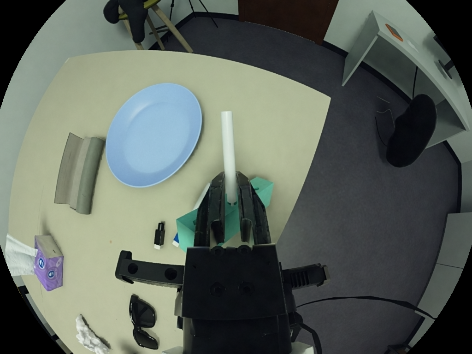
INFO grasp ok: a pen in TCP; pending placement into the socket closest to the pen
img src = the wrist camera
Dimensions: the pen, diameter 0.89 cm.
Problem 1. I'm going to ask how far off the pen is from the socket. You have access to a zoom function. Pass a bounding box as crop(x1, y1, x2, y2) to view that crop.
crop(180, 160, 280, 260)
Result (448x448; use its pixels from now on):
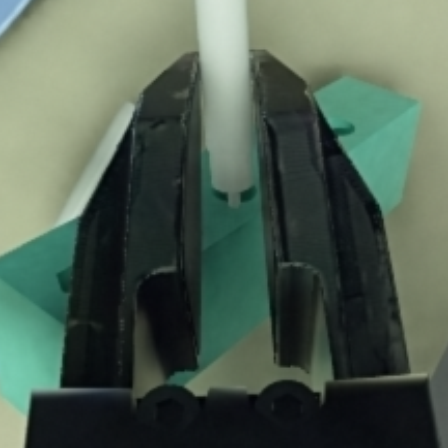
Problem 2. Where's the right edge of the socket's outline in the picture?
[256, 192]
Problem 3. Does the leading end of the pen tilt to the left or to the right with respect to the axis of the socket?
Right
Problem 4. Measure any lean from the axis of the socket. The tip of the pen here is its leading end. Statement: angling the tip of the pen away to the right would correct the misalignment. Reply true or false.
false
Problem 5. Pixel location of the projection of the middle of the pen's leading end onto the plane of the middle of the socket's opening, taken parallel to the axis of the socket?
[233, 214]
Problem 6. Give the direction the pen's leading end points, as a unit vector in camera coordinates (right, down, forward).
[0.05, 0.93, 0.38]
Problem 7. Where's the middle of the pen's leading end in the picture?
[234, 207]
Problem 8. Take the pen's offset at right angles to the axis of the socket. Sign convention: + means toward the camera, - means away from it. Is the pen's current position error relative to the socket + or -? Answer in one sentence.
The error is +.
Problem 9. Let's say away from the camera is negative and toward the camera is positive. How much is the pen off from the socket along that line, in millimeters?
+9.2 mm
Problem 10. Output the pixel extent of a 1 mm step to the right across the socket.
4.9
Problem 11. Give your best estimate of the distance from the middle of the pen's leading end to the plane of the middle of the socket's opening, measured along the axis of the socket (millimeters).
1.6 mm
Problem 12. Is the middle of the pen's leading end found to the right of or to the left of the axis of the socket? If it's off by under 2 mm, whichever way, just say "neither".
neither
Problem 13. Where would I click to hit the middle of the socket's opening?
[233, 189]
